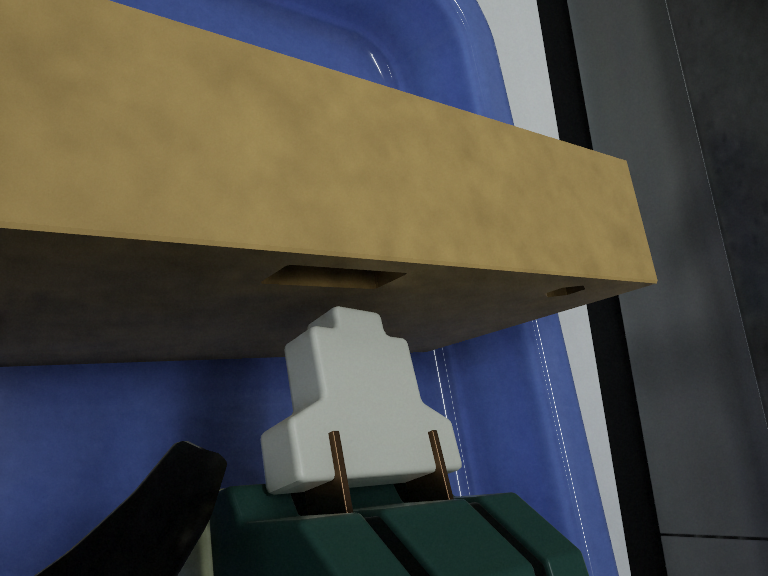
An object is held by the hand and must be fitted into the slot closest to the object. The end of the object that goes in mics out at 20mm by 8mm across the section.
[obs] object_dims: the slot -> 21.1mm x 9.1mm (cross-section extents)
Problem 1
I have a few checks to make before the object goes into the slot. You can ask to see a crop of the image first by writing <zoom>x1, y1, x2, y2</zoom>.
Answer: <zoom>90, 166, 500, 576</zoom>
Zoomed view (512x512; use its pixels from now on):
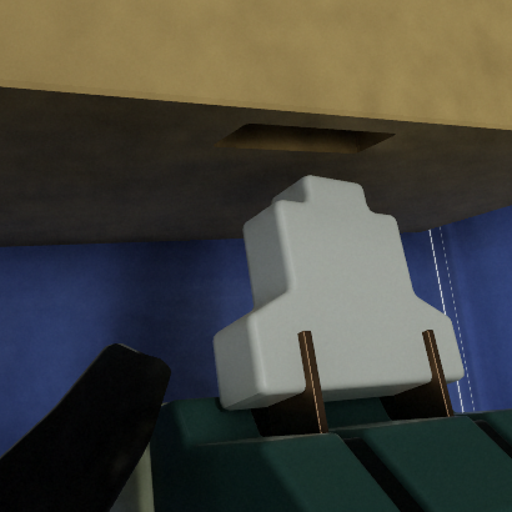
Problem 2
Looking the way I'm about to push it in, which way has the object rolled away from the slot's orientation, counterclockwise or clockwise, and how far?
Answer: Clockwise, 8°.
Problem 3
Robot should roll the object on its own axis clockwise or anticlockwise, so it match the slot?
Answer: anticlockwise
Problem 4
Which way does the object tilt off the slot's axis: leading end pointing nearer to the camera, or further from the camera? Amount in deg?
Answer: 12° further
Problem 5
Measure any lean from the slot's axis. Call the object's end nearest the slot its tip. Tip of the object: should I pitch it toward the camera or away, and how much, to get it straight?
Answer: Toward, 12°
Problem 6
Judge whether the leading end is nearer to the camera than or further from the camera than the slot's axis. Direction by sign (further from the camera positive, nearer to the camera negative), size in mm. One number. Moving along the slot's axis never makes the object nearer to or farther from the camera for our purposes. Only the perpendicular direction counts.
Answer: 9
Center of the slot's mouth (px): [307, 140]
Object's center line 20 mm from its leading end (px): [345, 342]
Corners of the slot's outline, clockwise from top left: [210, 146], [247, 123], [398, 133], [356, 153]
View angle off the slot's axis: 74°
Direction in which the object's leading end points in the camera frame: [-0.20, -0.88, 0.43]
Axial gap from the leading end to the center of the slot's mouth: 5 mm
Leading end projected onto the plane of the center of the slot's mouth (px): [312, 156]
